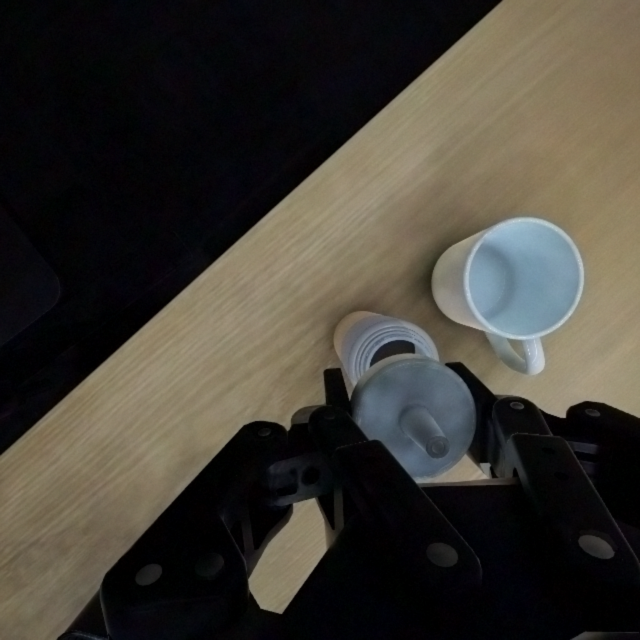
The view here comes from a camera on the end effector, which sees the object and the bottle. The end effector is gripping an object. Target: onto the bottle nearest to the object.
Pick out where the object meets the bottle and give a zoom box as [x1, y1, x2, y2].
[270, 250, 500, 480]
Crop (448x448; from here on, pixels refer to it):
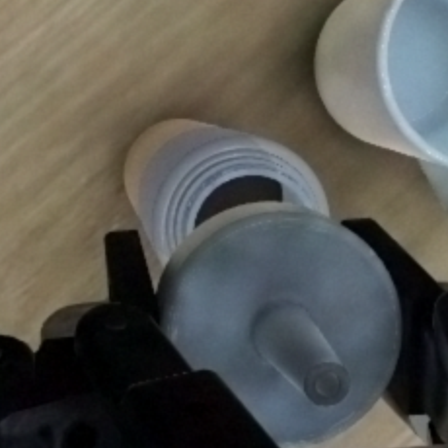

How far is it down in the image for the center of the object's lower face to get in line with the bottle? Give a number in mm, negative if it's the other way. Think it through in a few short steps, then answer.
Leading end at (267, 314), bottle at (252, 234)
Gap along the axis ≈ 65.7 mm
Pushed straight on, it lands at (207, 244)
Its miss has a component of 9.8 px down in the image
Scale that way ≈ 3.91 px/mm
Offset = 9.8 / 3.91 = 2.5 mm
So: -2.5

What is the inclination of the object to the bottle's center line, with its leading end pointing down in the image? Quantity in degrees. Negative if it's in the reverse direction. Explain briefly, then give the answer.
Leading end at (267, 314)
30 mm back along its center line: (320, 374)
If it were straight, that would be at (318, 374)
The difference has a component of 0.3 px down in the image
At about 7.13 px/mm, that's 0.3 / 7.13 = 0.0 mm
Its tail end leans asin(0.0 / 30) = 0° that way
So: 0

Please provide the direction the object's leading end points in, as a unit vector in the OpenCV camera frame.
[-0.03, -0.06, 1.00]

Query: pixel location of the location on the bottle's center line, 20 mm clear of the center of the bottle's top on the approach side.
(271, 249)

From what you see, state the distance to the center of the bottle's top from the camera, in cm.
21.5 cm

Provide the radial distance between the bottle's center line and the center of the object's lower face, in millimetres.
11.8 mm
